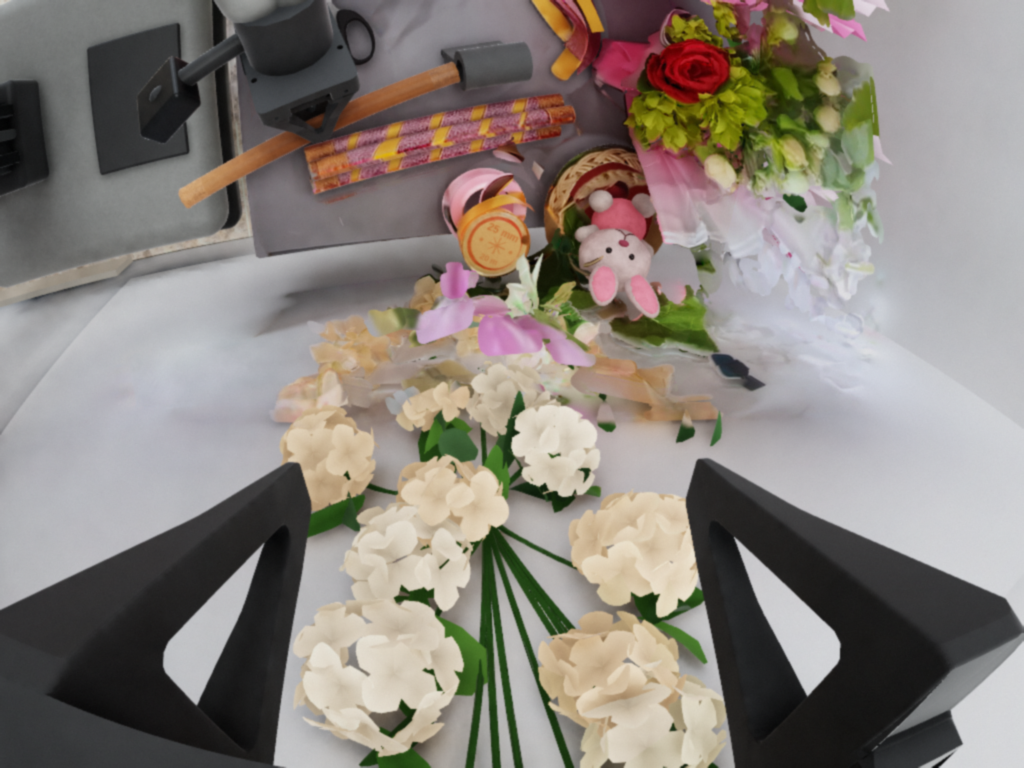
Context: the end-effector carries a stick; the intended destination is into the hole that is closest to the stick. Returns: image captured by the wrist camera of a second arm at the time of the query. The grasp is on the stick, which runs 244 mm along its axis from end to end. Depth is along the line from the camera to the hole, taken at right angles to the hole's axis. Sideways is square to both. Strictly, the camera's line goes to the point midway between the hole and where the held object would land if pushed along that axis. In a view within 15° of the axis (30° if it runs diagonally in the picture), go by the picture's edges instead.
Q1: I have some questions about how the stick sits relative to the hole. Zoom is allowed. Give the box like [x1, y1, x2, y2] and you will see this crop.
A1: [370, 0, 500, 130]
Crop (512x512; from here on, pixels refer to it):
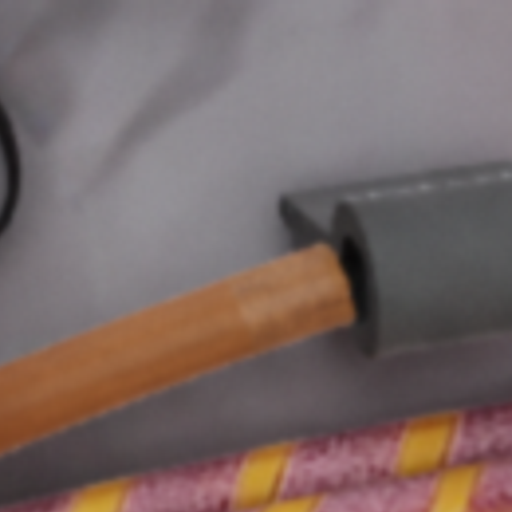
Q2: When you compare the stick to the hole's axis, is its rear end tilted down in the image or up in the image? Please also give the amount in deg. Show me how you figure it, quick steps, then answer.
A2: Leading end at [340, 281]
50 mm back along its center line: [110, 365]
If it were straight, that would be at [100, 329]
The difference has a component of 37.7 px down in the image
At about 4.71 px/mm, that's 37.7 / 4.71 = 8.0 mm
Its rear end leans asin(8.0 / 50) = 9° that way, so its leading end points up in the image
Answer: Down, 9 degrees
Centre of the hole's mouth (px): [354, 279]
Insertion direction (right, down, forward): [0.93, -0.30, 0.19]
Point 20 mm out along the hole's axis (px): [260, 296]
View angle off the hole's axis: 76 degrees
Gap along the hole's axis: 4.2 mm
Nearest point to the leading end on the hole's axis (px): [334, 282]
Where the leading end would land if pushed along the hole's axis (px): [360, 277]
